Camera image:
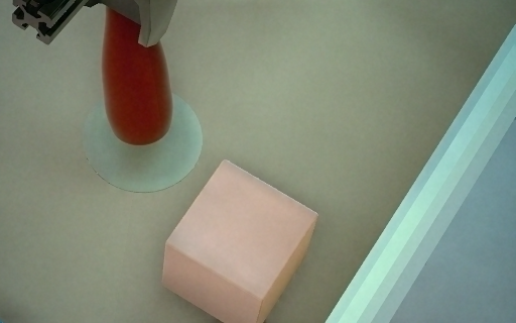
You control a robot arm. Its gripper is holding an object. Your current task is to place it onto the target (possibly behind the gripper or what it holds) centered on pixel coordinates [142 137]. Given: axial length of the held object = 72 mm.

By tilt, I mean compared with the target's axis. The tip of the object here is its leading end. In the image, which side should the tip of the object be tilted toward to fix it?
Left
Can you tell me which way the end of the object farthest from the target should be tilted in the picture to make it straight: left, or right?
Right
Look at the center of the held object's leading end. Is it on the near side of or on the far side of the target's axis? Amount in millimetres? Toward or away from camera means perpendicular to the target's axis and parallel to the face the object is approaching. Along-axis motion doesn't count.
0.1 mm to the far side
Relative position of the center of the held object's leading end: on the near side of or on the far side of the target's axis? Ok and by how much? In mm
0.1 mm to the far side
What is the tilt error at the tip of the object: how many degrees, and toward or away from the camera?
15° toward the camera
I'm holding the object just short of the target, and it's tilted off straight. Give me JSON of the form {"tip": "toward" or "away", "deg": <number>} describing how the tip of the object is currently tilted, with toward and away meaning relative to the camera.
{"tip": "toward", "deg": 15}
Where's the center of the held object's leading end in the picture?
[141, 124]
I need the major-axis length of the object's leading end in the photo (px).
62
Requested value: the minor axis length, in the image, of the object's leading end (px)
46
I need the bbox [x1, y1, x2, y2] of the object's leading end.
[110, 101, 172, 147]
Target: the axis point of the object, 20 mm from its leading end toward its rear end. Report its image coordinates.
[135, 74]
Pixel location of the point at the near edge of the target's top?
[140, 192]
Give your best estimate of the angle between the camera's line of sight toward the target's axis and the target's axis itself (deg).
27
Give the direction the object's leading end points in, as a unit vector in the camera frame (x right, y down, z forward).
[0.02, 0.65, 0.76]
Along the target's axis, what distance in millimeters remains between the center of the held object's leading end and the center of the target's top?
8.0 mm
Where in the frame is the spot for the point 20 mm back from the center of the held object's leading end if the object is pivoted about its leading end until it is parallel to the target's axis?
[143, 89]
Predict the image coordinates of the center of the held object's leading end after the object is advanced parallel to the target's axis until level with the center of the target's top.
[140, 137]
